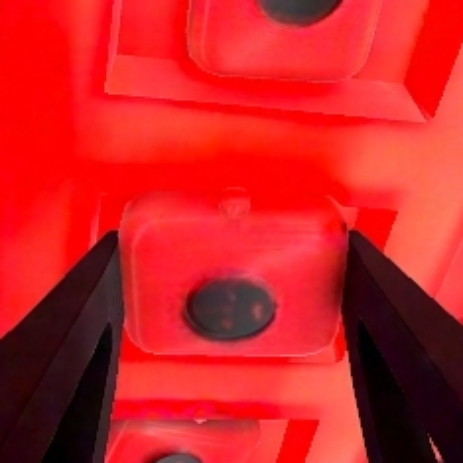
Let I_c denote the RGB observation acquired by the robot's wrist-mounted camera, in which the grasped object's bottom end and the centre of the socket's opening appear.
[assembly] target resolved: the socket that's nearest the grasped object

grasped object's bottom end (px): (232, 258)
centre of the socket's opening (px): (232, 287)
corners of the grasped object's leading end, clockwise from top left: (120, 185), (346, 187), (331, 322), (130, 321)
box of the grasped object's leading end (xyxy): [120, 185, 346, 322]
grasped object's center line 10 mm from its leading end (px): (233, 302)
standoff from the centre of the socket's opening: 5.0 mm
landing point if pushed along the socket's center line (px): (229, 237)
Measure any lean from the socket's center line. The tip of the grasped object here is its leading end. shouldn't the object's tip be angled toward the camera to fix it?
yes
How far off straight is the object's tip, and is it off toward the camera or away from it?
3.1°, away from the camera
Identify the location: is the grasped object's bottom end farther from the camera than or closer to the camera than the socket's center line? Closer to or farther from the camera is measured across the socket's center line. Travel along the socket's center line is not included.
closer
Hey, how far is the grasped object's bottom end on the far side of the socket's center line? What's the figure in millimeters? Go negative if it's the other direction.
-14.1
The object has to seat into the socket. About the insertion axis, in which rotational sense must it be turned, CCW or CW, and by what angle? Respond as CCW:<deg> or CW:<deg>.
CW:9.0
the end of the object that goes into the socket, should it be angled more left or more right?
left
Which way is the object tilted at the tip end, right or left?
Right
